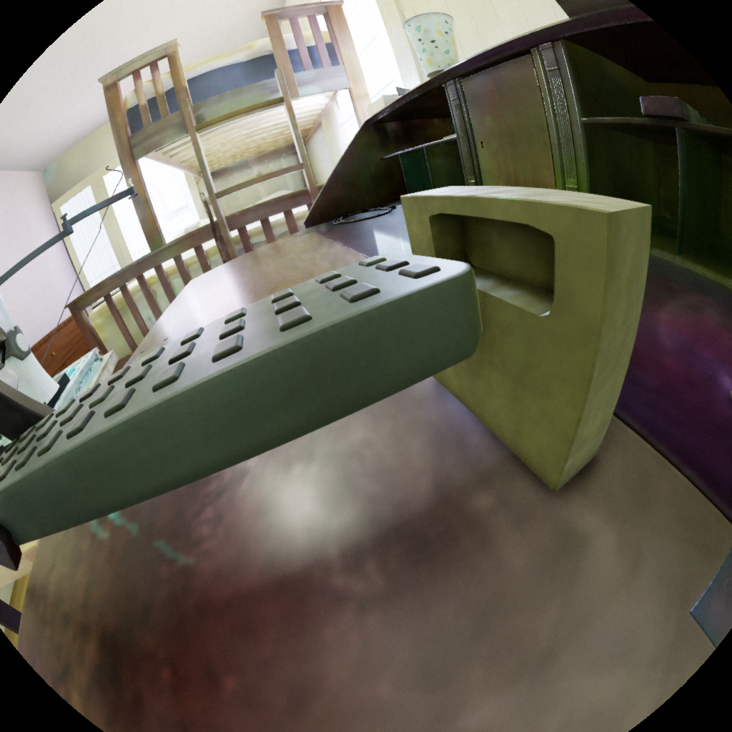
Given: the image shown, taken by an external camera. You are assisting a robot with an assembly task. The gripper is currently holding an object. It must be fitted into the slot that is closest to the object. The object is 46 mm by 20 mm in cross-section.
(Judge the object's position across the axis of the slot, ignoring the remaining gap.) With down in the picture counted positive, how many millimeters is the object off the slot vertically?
3.9 mm
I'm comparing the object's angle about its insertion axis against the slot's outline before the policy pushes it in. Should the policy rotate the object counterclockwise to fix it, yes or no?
No.
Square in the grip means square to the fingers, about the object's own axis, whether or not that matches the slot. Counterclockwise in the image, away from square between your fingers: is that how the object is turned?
Yes
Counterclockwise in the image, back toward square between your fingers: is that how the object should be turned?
No
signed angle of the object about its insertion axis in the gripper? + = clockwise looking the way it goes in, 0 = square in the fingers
-7°
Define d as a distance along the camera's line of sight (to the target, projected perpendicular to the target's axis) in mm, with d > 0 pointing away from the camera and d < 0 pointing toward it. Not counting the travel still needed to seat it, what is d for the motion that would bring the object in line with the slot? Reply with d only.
-5.8
